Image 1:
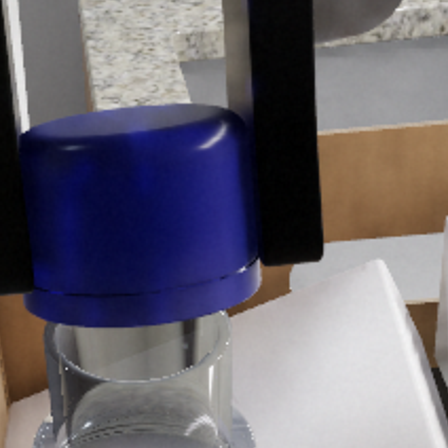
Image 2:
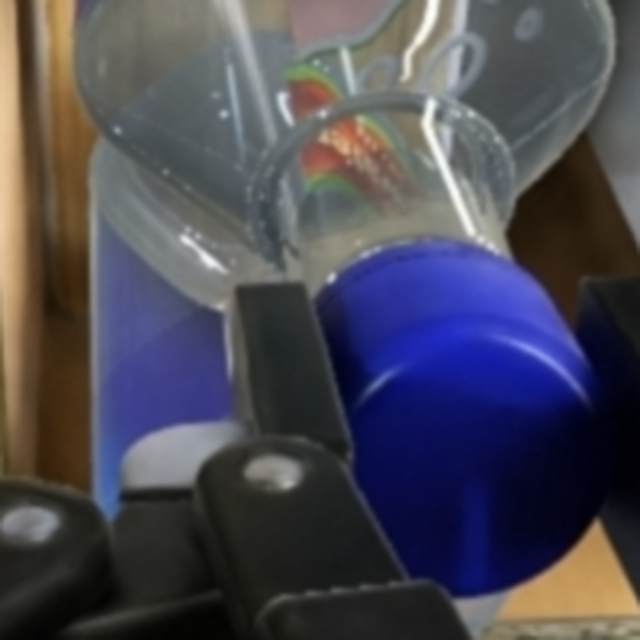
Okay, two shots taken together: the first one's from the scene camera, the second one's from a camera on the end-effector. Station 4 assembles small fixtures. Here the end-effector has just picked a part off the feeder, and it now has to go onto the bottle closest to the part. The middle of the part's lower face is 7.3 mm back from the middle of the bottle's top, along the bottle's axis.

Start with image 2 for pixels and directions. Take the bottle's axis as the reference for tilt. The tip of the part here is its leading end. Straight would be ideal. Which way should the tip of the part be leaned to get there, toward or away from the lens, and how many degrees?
Toward the lens, 17.3°

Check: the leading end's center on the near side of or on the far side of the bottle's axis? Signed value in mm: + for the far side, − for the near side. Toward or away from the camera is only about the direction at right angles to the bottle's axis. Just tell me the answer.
1.7

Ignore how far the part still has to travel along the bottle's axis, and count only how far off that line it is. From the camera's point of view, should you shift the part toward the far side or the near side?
The near side

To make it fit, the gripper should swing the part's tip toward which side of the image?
Right
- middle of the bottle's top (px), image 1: [136, 330]
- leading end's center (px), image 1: [140, 291]
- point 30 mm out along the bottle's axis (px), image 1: [126, 126]
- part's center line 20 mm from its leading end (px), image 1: [126, 137]
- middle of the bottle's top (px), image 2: [410, 317]
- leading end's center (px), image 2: [426, 373]
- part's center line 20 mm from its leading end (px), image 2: [463, 463]
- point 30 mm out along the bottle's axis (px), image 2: [462, 525]
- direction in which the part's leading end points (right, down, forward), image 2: [-0.06, -0.29, 0.96]
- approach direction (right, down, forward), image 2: [-0.08, -0.56, 0.82]
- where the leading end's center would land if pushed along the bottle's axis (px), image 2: [415, 328]
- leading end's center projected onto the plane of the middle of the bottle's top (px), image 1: [142, 336]
